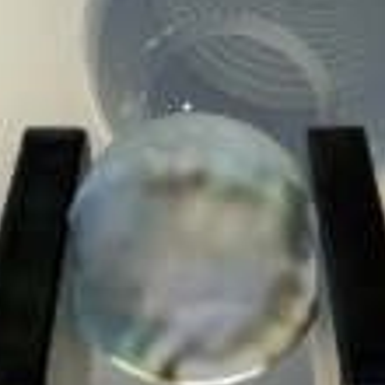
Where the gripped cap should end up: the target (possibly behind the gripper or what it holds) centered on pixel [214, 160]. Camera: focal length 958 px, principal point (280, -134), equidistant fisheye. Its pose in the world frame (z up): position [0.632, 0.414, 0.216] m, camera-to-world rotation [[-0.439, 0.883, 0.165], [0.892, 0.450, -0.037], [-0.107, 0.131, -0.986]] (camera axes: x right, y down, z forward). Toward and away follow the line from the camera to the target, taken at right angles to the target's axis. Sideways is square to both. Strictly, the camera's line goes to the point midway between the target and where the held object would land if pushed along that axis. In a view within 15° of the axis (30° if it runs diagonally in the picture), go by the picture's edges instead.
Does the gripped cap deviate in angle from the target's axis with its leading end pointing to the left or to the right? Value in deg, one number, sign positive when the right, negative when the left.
-6
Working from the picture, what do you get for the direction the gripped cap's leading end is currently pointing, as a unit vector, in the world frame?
[0.21, -0.09, -0.97]
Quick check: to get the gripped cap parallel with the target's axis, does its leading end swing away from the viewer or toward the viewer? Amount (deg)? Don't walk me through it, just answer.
toward, 12 deg
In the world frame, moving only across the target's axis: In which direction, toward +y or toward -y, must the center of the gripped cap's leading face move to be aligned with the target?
-y
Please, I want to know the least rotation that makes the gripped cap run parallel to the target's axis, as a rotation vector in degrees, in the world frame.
[5, 12, 0]
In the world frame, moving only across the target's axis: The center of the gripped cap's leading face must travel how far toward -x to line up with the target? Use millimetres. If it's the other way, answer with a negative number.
2.0
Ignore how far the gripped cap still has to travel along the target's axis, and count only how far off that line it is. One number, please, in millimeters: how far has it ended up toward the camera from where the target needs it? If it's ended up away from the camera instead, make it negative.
-2.1 mm
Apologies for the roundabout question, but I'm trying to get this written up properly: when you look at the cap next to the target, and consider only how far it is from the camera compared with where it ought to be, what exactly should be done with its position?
Move it closer to the camera
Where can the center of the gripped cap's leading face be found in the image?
(195, 228)
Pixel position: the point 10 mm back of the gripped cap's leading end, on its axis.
(193, 262)
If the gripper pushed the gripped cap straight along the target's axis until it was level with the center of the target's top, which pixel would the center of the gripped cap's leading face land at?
(215, 177)
